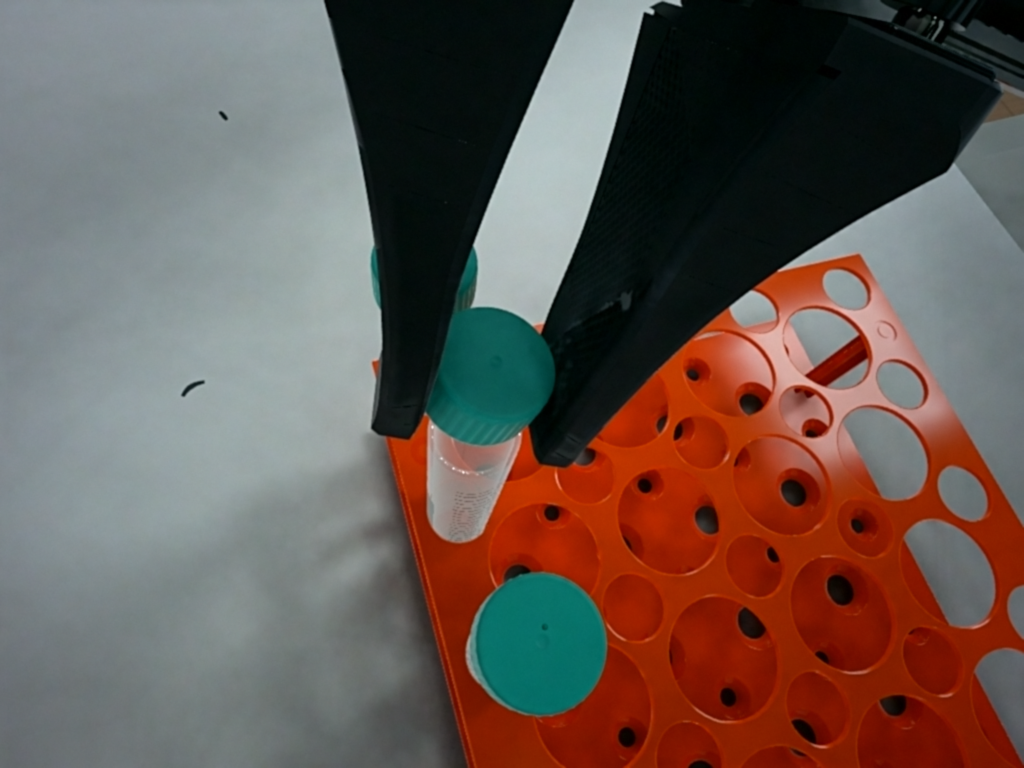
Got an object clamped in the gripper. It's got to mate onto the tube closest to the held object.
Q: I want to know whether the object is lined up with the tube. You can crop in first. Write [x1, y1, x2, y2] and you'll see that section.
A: [310, 260, 590, 540]
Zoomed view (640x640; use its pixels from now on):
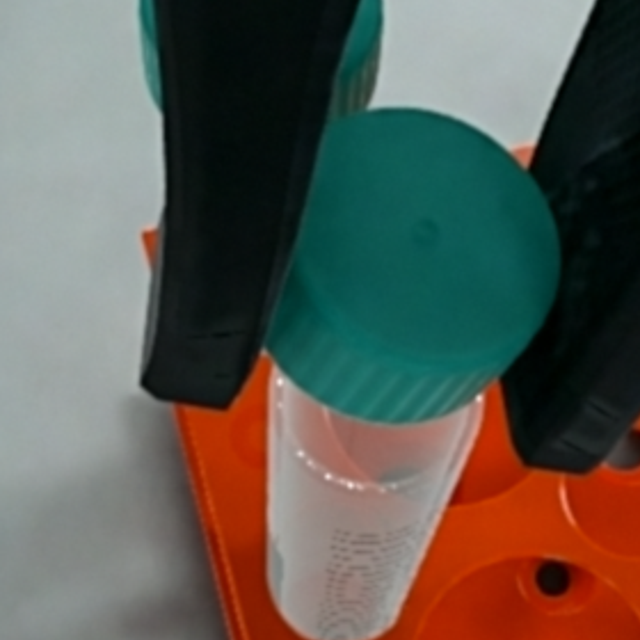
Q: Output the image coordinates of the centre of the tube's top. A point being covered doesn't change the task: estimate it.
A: [377, 393]
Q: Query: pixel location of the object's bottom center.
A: [382, 293]
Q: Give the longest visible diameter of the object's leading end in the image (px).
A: 283 px
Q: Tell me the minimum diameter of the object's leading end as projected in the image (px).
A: 244 px
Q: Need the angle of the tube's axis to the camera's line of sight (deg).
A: 20 degrees
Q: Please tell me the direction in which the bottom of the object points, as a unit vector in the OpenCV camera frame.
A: [-0.33, 0.41, 0.85]
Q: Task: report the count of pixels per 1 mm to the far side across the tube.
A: 12.2
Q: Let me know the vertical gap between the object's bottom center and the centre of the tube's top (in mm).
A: 5.2 mm
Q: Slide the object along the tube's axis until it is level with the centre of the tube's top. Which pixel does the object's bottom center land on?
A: [377, 318]
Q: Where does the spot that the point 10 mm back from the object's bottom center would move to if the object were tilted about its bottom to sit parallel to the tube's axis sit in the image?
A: [393, 237]
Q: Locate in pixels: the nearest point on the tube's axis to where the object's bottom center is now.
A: [382, 370]
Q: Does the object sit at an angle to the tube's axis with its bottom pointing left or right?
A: left
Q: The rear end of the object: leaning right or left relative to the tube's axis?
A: right
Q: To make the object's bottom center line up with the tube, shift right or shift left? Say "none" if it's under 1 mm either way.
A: right
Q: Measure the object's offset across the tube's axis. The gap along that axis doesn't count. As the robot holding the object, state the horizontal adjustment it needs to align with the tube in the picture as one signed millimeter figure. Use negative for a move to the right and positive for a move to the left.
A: -1.2 mm
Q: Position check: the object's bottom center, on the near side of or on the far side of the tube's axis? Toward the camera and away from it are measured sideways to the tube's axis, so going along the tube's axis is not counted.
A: far side
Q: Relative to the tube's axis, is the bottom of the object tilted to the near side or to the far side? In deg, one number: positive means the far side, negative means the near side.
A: -5
